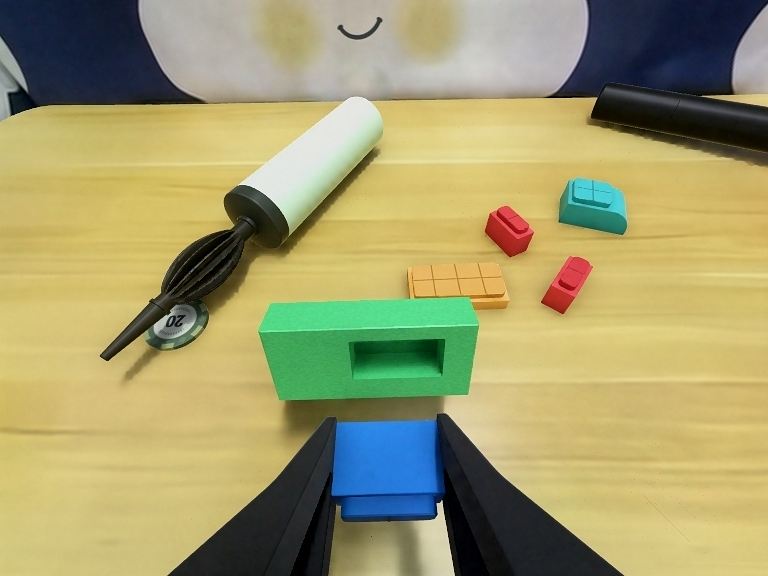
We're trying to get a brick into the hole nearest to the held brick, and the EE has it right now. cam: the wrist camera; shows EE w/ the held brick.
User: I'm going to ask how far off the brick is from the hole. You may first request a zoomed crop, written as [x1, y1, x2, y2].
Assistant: [200, 276, 500, 576]
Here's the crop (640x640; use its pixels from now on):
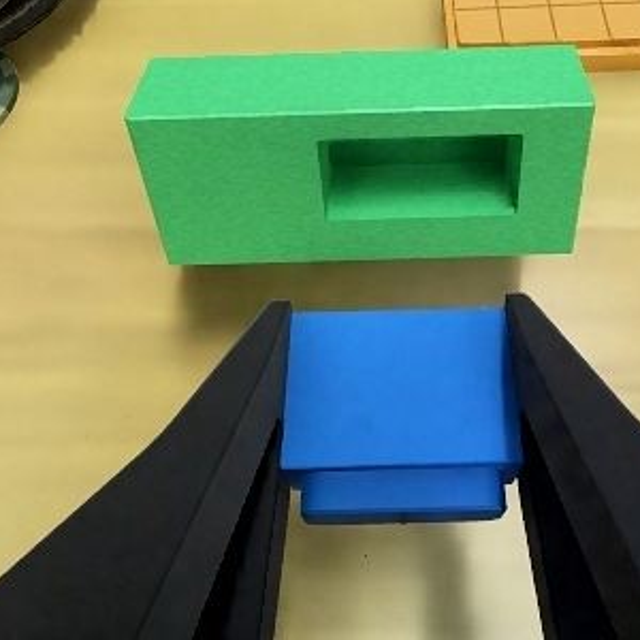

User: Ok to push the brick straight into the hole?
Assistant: Not yet. Swing the brick's rear end 16° towards the camera, pivoting on its leading end. Move the brick 0.0046 m right. Then push it straight in.

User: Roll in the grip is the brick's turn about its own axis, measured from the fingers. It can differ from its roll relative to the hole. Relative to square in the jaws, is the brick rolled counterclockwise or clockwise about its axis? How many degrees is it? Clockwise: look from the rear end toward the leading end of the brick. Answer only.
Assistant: clockwise, 1°

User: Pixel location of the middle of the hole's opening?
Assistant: (420, 179)

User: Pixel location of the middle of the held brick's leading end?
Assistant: (398, 328)

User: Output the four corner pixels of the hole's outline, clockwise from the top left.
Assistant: (316, 140), (524, 133), (516, 214), (325, 220)

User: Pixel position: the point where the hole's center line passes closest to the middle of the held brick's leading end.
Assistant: (429, 320)

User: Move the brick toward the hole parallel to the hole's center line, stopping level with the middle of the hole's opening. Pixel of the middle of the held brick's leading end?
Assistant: (395, 186)
